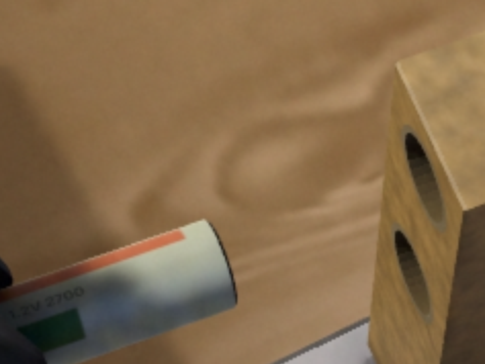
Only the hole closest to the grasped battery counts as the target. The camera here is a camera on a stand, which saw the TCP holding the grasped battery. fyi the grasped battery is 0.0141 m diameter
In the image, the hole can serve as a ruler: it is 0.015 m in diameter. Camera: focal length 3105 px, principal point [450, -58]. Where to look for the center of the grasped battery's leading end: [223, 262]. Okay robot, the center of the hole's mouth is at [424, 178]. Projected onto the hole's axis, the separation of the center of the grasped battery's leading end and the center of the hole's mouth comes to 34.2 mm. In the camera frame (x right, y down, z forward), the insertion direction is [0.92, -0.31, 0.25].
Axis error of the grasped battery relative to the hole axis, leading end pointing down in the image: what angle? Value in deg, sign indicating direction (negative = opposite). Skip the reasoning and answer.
0
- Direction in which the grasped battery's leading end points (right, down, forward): [0.92, -0.30, 0.27]
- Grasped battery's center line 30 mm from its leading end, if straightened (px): [34, 329]
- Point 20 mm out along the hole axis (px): [303, 220]
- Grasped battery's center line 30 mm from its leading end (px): [34, 328]
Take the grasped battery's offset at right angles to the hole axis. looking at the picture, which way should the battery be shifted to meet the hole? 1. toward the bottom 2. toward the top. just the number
2
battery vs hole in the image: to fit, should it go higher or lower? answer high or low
high
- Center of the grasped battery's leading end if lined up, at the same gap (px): [217, 251]
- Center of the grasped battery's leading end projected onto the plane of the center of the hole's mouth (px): [430, 188]
